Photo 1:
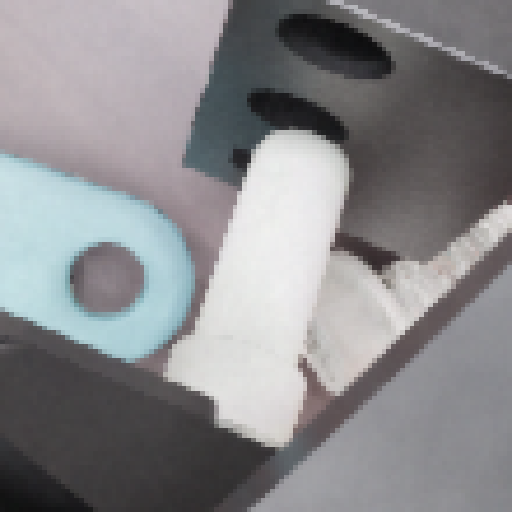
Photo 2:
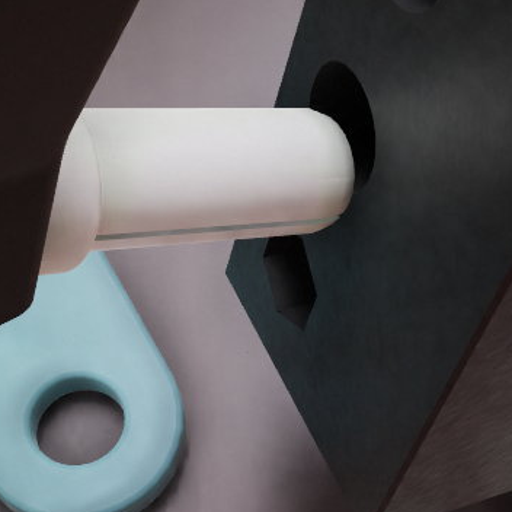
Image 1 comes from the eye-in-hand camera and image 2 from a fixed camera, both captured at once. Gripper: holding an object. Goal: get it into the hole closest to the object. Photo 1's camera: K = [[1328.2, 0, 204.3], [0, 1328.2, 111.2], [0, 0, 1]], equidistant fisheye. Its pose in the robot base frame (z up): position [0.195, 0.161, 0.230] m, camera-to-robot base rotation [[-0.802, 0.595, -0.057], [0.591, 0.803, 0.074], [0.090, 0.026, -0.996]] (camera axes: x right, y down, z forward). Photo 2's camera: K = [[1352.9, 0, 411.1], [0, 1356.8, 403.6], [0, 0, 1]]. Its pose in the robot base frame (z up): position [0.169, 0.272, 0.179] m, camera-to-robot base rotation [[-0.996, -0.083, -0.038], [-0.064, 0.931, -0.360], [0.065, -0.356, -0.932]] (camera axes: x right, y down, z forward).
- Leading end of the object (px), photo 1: [306, 151]
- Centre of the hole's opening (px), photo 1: [297, 117]
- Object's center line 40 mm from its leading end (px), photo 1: [230, 395]
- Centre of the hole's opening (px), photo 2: [341, 128]
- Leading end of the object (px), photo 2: [324, 170]
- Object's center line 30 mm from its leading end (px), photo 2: [103, 179]
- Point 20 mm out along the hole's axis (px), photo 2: [188, 152]
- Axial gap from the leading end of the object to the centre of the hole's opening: 3.1 mm
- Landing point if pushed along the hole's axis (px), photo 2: [346, 166]
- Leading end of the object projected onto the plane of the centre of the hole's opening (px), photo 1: [314, 132]
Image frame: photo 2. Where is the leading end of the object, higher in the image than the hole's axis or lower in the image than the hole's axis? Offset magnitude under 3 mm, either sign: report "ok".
Lower
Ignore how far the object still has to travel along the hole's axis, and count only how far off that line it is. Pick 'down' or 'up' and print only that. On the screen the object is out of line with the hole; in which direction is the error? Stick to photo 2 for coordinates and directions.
down
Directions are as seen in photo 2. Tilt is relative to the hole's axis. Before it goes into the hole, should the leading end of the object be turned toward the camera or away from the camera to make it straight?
toward
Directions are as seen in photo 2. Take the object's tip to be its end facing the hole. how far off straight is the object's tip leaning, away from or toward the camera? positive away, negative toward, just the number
+12°
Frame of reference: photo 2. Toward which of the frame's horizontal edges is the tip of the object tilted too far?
Toward the bottom edge
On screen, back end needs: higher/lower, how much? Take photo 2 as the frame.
Lower, 6°
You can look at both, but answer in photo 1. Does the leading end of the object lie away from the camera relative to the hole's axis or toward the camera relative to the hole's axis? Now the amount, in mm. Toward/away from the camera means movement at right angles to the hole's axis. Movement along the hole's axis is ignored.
Away, 3.3 mm
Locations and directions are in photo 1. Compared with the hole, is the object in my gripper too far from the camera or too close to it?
It's too far from the camera.
